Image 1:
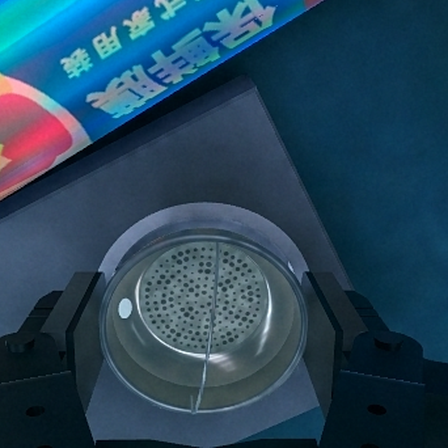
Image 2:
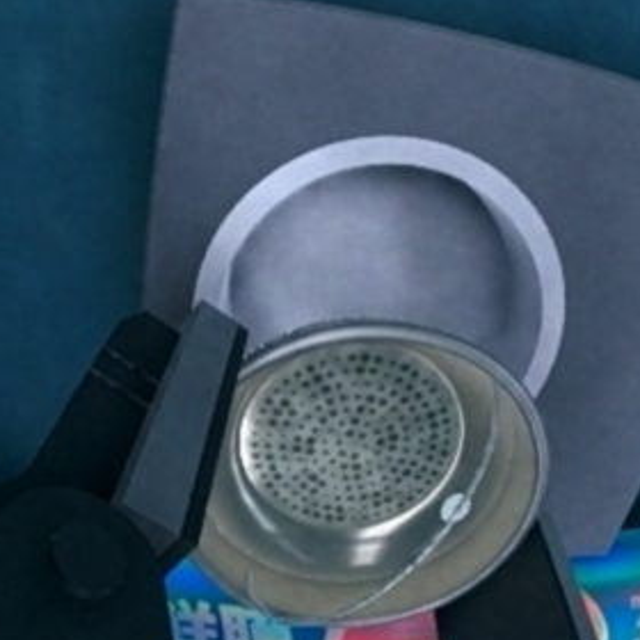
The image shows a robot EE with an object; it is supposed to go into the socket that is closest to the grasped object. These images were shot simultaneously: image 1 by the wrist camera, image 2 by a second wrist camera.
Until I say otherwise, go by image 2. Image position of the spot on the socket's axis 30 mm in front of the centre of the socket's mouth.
(416, 422)

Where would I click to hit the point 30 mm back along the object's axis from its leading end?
(379, 587)

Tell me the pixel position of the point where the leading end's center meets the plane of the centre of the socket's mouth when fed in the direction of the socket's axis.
(343, 385)

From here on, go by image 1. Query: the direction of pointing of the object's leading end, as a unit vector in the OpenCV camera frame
[-0.02, -0.37, 0.93]

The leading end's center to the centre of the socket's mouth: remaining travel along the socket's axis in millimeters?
18.4 mm

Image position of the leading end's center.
(203, 299)

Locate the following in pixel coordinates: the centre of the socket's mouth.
(203, 305)

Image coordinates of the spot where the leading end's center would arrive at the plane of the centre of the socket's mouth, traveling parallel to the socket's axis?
(201, 268)

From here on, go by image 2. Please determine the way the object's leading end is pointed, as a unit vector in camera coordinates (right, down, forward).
[-0.07, -0.30, 0.95]

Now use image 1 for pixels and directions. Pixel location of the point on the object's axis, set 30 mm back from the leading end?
(204, 368)

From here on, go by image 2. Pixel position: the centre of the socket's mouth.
(385, 330)

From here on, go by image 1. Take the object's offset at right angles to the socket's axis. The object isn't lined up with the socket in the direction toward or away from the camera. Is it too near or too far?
Too near

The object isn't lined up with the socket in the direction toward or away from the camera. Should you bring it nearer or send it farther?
Farther

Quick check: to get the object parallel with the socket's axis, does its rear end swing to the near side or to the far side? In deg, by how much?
Near side, 1 degree

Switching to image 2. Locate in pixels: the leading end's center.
(352, 442)

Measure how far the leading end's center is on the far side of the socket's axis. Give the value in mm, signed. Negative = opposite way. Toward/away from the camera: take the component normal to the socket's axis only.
8.6

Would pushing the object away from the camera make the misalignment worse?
Yes
